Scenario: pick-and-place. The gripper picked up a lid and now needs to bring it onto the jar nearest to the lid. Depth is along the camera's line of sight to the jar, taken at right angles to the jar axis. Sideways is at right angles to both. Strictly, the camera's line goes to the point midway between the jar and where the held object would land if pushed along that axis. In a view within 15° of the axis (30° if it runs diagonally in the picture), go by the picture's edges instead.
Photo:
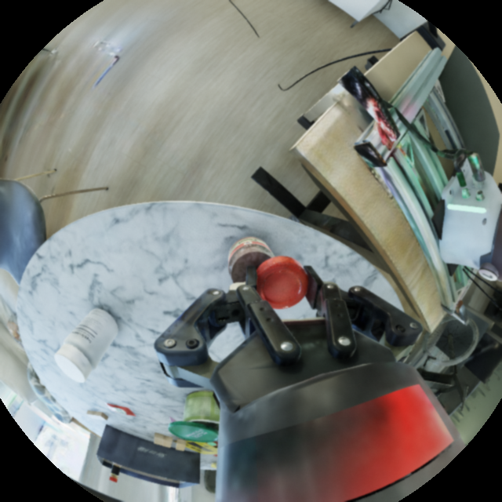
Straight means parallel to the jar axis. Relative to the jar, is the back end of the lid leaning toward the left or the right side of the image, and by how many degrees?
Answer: Toward the left side, 8 degrees
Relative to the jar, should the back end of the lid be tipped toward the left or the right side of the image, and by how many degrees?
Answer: Toward the right side, 8 degrees
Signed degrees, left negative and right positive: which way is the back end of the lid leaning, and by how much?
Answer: -8°
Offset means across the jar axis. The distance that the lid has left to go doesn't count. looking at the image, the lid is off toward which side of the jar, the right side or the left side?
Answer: the right side
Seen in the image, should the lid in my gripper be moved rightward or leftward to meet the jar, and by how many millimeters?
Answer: Leftward, 17.4 mm
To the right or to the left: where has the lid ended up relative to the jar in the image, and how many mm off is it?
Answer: To the right, 17.4 mm
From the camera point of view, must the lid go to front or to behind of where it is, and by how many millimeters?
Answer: To front, 11.0 mm
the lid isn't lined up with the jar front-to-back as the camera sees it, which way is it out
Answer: back, away from the camera
